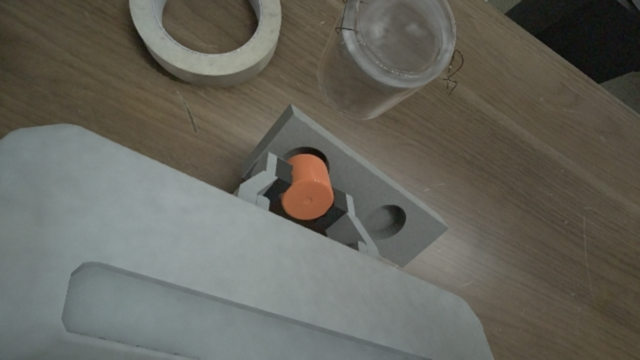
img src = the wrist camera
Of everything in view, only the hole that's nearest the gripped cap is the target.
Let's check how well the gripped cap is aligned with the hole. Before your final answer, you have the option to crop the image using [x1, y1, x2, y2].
[240, 110, 340, 210]
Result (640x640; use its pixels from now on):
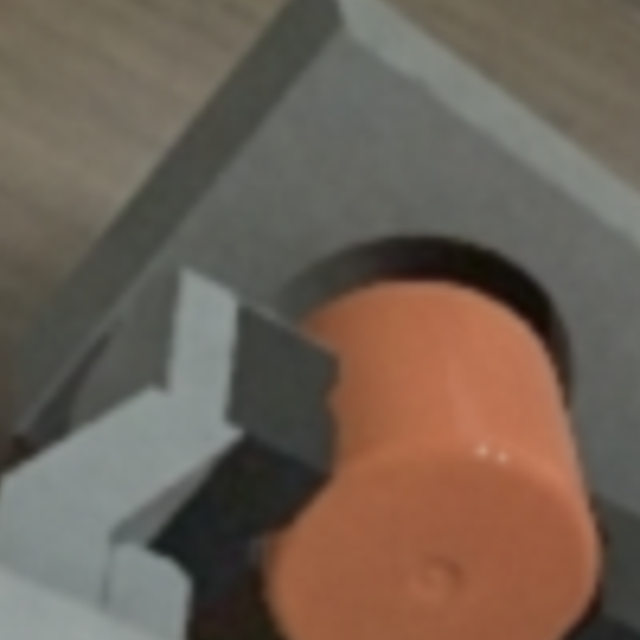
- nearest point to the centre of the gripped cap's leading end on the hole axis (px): (412, 412)
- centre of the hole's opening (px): (405, 389)
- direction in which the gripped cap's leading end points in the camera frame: [-0.13, -0.57, 0.81]
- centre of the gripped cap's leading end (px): (408, 411)
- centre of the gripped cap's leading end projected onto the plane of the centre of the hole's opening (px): (402, 388)

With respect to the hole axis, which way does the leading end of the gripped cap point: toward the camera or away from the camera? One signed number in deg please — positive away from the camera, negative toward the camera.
-1.5

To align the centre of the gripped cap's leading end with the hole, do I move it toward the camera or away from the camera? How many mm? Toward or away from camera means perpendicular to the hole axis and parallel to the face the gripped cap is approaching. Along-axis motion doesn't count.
away, 0.2 mm
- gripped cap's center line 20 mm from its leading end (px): (429, 549)
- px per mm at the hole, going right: 11.2

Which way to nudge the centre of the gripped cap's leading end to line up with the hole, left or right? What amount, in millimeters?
right, 0.2 mm

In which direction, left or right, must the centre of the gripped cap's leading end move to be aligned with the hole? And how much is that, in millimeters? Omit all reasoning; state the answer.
right, 0.2 mm
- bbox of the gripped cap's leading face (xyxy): [257, 280, 558, 531]
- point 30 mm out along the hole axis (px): (460, 584)
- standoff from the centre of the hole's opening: 4.1 mm
